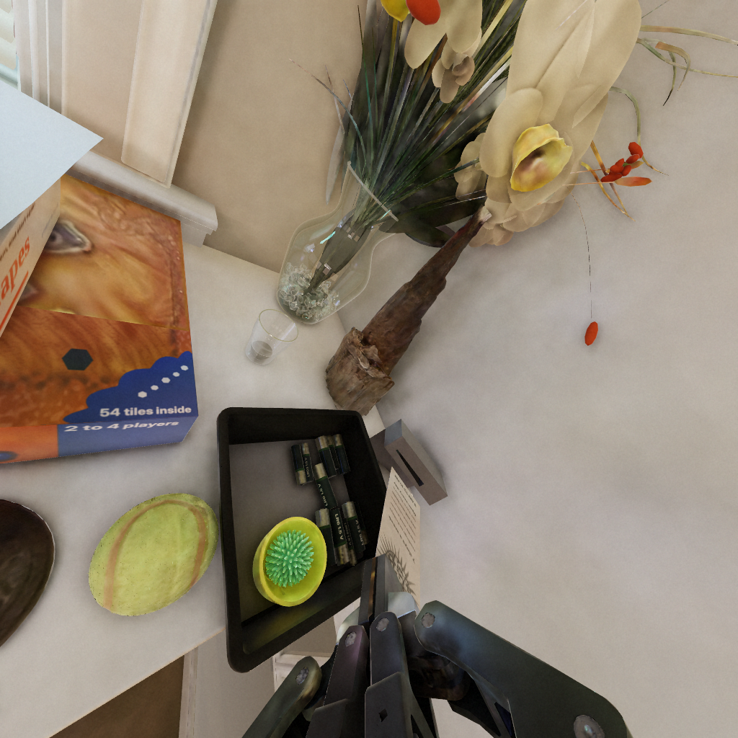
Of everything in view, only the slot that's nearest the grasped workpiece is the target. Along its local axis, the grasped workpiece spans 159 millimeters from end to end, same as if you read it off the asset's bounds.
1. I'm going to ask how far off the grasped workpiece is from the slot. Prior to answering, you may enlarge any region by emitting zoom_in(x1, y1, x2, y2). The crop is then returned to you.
zoom_in(220, 370, 550, 700)
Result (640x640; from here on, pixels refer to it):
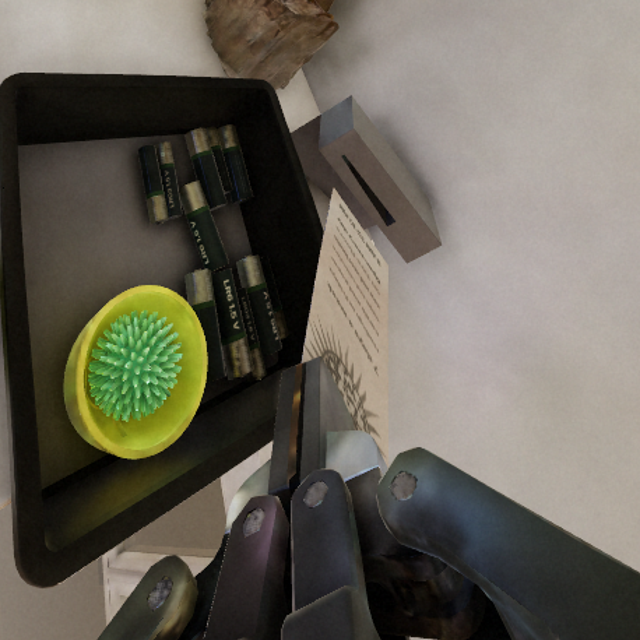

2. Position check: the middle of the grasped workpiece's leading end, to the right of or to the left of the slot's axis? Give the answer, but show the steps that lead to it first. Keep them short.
Leading end at (360, 226), slot at (369, 189)
Gap along the axis ≈ 32.0 mm
Pushed straight in, it lands at (358, 191)
Its miss has a component of 10.6 px to the left
Scale that way ≈ 1.61 px/mm
Offset = 10.6 / 1.61 = 6.6 mm
=> left

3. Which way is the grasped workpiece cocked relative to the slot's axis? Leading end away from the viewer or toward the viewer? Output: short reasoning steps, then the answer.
Leading end at (360, 226)
50 mm back along its center line: (357, 272)
If it were straight, that would be at (365, 298)
The difference has a component of 22.7 px toward the viewer
At about 1.8 px/mm, that's 22.7 / 1.8 = 12.6 mm
Its back end leans asin(12.6 / 50) = 15° that way, so its leading end points away from the viewer
=> away

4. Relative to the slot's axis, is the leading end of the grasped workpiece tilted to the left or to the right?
right
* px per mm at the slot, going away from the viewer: 1.4
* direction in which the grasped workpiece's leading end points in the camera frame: [0.17, 0.01, 0.99]
